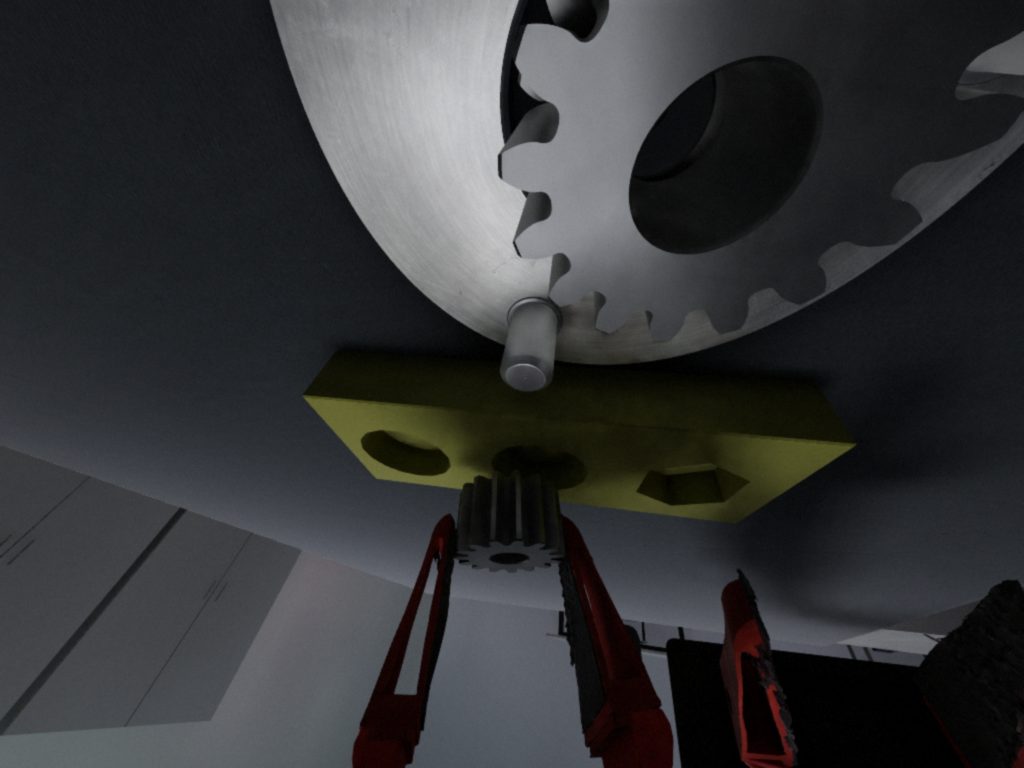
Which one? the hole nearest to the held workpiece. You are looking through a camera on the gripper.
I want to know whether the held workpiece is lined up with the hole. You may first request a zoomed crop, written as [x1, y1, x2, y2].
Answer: [380, 380, 650, 650]
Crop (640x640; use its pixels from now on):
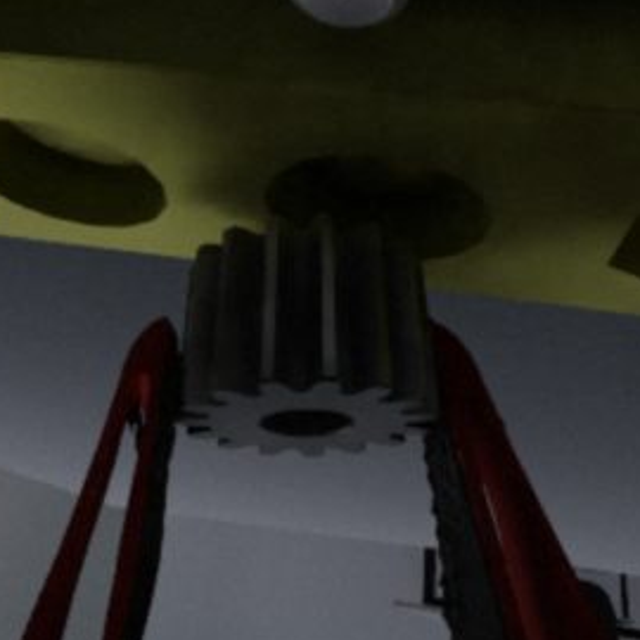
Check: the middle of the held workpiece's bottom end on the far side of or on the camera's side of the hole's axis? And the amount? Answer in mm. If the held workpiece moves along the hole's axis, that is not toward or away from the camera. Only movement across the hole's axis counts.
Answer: 3.9 mm to the far side
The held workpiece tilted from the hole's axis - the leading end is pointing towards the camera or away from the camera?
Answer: Away
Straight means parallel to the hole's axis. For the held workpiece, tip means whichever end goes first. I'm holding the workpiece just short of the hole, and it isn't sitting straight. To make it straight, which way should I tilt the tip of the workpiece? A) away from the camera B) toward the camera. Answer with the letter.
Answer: B
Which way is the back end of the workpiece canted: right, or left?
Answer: It's canted right.
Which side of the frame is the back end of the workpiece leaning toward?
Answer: Right
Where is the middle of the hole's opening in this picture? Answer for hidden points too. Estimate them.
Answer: (375, 213)
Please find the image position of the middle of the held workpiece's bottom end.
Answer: (306, 269)
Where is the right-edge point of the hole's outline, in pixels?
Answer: (490, 230)
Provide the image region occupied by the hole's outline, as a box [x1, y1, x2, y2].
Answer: [263, 154, 492, 261]
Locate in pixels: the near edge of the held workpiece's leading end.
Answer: (308, 212)
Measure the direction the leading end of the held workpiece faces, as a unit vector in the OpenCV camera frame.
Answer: [-0.01, -0.72, 0.70]
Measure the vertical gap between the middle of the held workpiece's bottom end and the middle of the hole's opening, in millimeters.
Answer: 11.0
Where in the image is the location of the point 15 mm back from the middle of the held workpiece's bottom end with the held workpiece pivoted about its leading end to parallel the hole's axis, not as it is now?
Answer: (293, 355)
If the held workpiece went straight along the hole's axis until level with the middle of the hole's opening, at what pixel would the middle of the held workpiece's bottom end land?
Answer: (315, 214)
